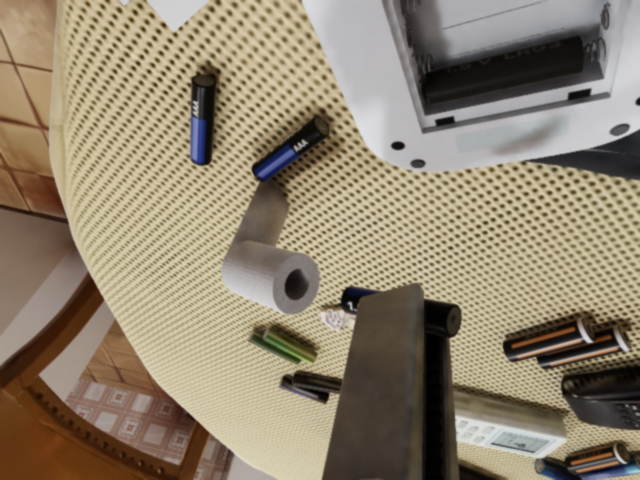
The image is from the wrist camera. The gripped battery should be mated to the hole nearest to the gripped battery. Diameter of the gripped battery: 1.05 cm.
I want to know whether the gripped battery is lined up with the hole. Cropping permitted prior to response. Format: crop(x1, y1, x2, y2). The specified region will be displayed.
crop(240, 220, 370, 350)
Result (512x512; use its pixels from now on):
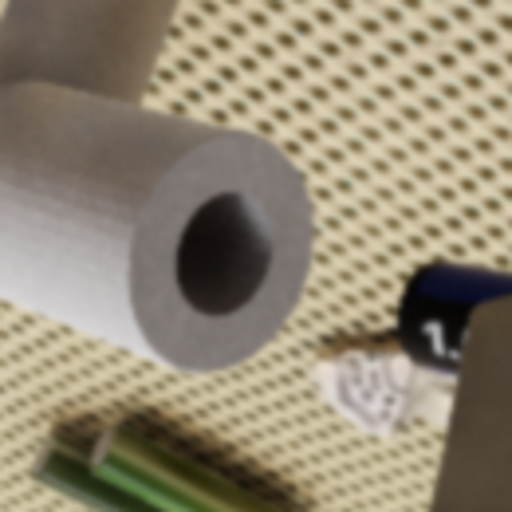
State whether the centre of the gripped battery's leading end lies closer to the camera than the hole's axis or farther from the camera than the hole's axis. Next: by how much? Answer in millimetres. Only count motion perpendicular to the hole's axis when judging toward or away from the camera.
8.8 mm farther
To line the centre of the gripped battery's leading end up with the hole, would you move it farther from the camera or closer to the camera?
Closer
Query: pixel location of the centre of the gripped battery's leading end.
(429, 313)
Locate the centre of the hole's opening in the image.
(225, 254)
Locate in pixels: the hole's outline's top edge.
(245, 193)
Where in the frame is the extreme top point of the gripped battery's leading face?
(442, 259)
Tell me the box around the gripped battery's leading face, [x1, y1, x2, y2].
[391, 258, 465, 368]
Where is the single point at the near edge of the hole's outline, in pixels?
(179, 239)
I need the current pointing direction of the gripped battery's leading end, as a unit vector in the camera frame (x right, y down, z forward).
[-0.70, -0.06, 0.71]
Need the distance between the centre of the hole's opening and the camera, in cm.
17.7 cm
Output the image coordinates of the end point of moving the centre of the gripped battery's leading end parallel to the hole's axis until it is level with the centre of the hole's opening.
(286, 267)
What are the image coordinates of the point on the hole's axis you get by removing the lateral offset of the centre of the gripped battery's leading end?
(368, 300)
